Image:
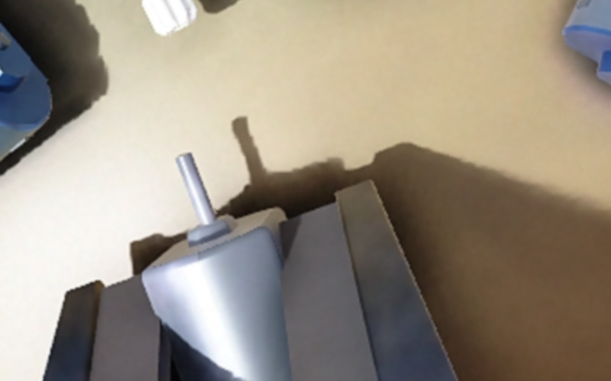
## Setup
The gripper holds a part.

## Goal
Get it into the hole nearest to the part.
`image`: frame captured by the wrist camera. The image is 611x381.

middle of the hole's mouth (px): (180, 27)
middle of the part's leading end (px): (182, 153)
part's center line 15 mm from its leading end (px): (231, 279)
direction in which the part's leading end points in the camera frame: [-0.36, -0.93, -0.03]
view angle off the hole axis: 82°
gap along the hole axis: 12.6 mm
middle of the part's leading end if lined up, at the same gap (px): (232, 128)
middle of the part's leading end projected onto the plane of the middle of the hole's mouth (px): (129, 51)
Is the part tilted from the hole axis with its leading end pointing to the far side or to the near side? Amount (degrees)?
1° to the near side
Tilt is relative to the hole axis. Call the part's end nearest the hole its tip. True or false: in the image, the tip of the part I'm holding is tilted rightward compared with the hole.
True
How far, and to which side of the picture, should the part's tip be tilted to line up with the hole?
6° to the left
